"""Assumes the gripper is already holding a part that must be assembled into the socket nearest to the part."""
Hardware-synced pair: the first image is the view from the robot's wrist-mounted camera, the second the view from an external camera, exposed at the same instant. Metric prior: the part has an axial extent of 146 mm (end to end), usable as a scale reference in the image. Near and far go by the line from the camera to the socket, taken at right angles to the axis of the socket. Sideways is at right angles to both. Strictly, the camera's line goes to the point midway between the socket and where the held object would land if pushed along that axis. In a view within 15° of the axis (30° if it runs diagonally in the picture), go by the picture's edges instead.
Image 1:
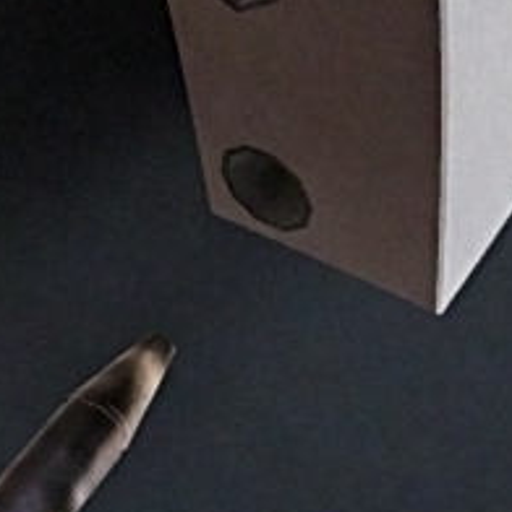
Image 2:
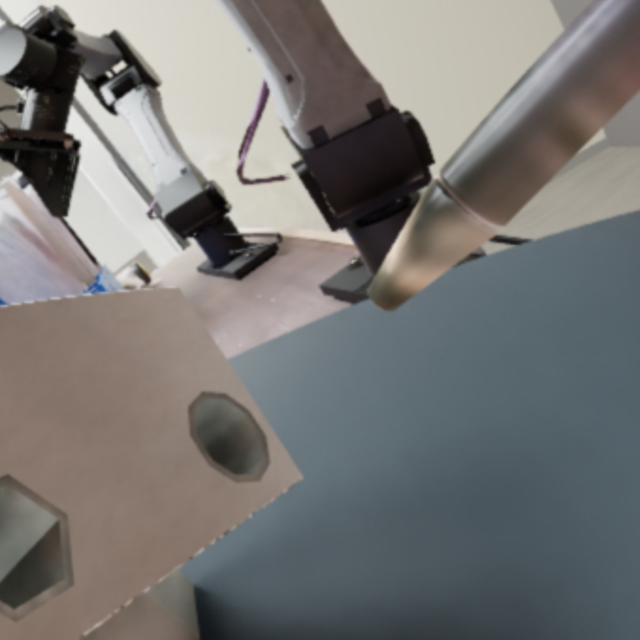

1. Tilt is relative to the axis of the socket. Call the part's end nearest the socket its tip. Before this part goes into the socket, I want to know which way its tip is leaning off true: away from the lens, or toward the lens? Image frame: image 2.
Away from the lens
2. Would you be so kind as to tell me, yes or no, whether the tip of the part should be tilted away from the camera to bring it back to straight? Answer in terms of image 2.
No
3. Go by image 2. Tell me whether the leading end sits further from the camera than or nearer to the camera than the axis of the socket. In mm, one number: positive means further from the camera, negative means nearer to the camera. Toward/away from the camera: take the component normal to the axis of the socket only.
2.2
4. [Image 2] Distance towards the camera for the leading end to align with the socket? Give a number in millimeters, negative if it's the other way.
2.2
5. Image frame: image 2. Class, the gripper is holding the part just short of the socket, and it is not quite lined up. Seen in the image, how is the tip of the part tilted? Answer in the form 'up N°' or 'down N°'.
down 11°
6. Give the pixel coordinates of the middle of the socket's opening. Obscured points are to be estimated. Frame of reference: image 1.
(265, 189)
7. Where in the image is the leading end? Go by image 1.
(162, 343)
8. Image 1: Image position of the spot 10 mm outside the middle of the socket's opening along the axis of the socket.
(227, 232)
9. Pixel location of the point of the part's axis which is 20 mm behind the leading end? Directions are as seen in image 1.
(85, 437)
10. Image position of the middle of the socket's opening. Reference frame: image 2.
(230, 435)
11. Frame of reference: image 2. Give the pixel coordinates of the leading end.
(379, 301)
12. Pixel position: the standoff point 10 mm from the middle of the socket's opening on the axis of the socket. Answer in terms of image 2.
(276, 401)
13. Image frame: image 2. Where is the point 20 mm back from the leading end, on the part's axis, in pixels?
(482, 186)
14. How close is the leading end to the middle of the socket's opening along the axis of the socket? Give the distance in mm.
30.0 mm
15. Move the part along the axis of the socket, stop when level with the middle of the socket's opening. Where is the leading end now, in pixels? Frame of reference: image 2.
(227, 417)
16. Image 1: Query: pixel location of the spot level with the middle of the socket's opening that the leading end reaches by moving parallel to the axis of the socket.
(283, 204)
